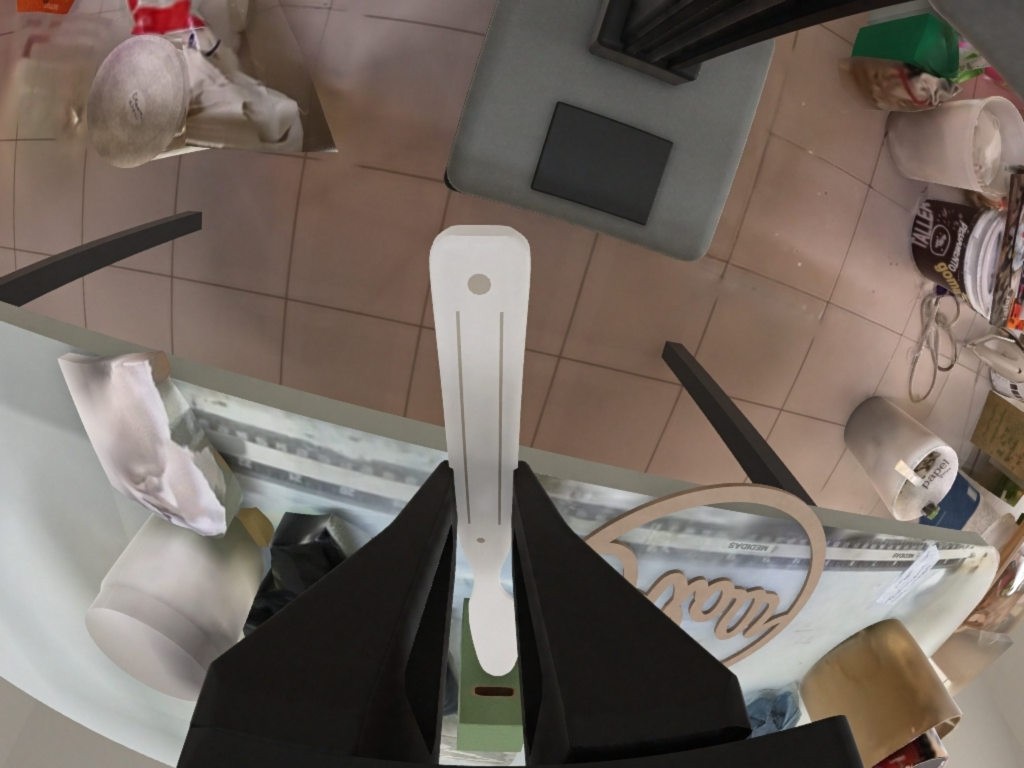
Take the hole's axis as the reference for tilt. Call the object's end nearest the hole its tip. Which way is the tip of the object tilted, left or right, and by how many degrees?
Right, 3.5 degrees
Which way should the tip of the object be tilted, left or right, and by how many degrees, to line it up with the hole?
Left, 3.5 degrees
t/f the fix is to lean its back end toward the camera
false
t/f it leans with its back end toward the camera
true
